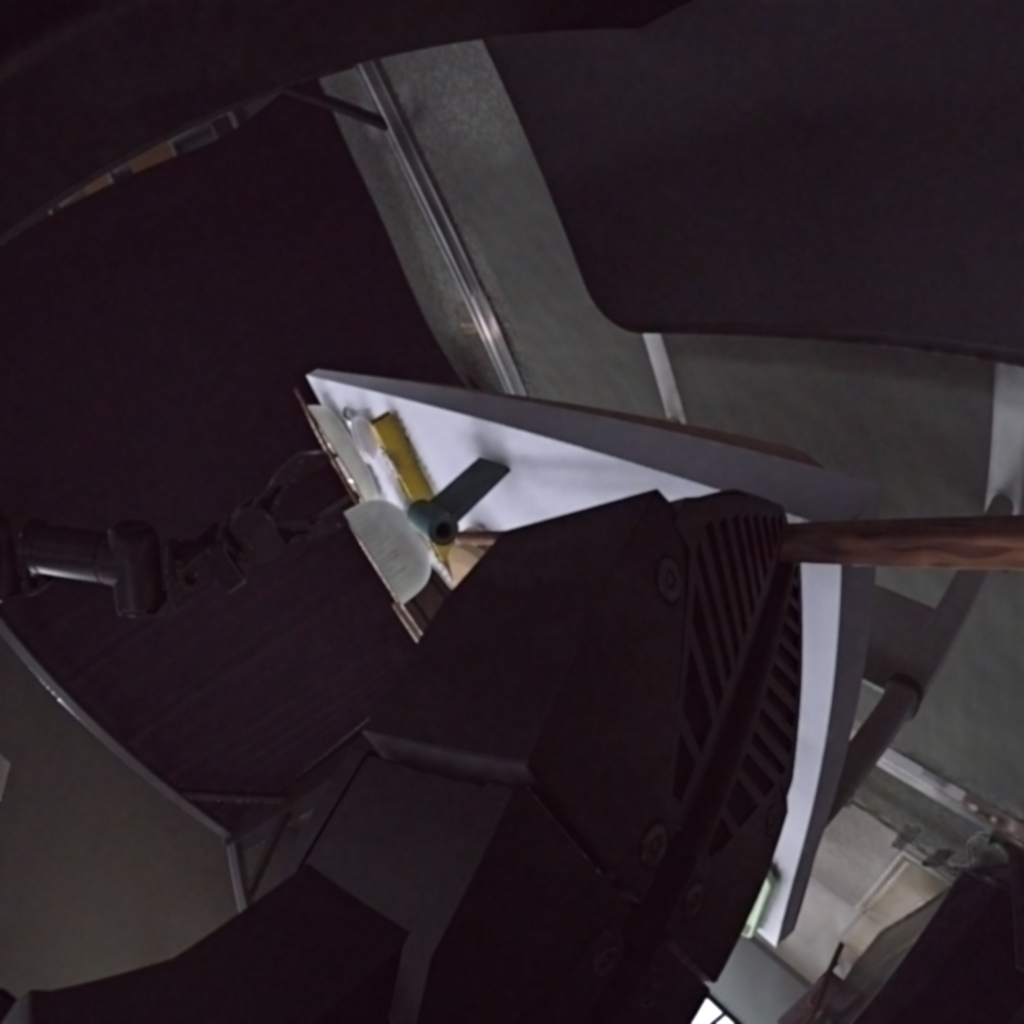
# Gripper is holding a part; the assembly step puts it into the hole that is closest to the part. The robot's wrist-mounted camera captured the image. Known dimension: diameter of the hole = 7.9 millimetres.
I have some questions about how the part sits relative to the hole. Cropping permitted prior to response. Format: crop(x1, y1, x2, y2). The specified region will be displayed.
crop(400, 510, 500, 610)
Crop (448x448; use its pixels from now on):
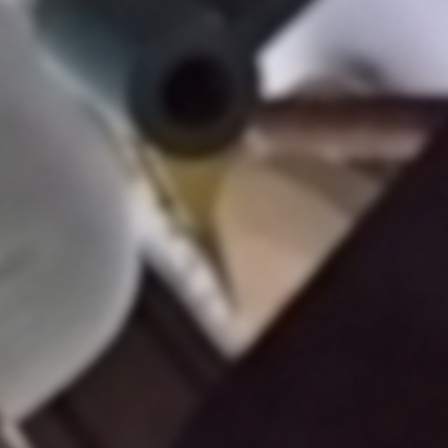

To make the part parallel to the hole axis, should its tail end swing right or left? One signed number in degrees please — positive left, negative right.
+2

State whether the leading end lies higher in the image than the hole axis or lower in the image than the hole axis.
lower

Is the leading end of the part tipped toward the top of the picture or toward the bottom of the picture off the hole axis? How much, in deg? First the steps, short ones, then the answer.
Leading end at (272, 120)
30 mm back along its center line: (414, 124)
If it were straight, that would be at (407, 215)
The difference has a component of 85.9 px toward the top of the picture
At about 11.37 px/mm, that's 85.9 / 11.37 = 7.6 mm
Its tail end leans asin(7.6 / 30) = 15° that way, so its leading end points toward the bottom of the picture
=> down, 15°

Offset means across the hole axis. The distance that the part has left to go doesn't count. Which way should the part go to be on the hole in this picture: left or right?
left

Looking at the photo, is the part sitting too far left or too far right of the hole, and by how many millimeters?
Too far right, 4.2 mm

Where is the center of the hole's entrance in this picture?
(196, 91)

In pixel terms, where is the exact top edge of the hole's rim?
(195, 52)

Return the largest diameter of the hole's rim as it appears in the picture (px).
82 px

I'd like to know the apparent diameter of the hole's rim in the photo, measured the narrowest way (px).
73 px

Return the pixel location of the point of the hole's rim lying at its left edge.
(157, 97)

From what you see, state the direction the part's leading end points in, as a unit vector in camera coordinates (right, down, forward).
[-0.48, 0.03, 0.88]

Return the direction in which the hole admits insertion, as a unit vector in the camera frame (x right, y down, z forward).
[-0.46, -0.22, 0.86]

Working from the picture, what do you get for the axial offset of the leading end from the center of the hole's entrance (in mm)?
9.1 mm

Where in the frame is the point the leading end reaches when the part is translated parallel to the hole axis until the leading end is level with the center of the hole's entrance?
(237, 96)
